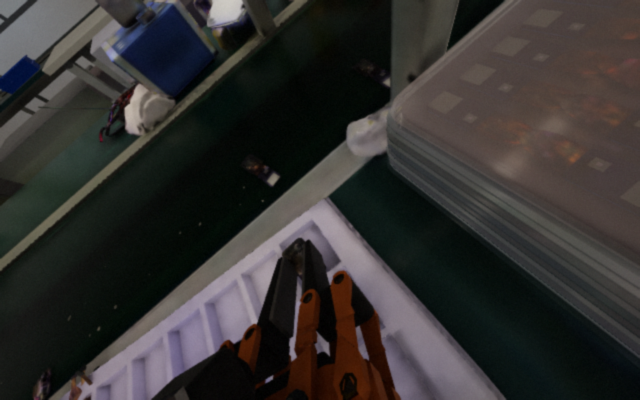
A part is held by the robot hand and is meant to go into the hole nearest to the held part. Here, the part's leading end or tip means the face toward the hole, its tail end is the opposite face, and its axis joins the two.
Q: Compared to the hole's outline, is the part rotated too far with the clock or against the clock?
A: against
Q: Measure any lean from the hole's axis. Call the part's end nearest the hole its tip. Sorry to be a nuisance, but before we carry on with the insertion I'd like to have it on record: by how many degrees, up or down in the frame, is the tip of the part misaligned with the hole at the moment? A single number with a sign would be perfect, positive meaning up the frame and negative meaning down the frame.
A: +16°
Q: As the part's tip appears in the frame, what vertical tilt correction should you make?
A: Tip tilted down
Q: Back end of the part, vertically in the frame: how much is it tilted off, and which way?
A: 16°, down
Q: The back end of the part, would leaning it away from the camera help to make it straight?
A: Yes
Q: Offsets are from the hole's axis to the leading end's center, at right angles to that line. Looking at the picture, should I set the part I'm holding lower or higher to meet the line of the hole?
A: higher
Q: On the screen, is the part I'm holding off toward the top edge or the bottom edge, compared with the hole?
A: bottom
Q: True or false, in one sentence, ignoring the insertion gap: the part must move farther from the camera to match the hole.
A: True, it must move farther from the camera.
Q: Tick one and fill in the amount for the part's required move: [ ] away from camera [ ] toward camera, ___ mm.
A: Away from camera, 4.4 mm
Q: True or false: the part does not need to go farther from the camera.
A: False
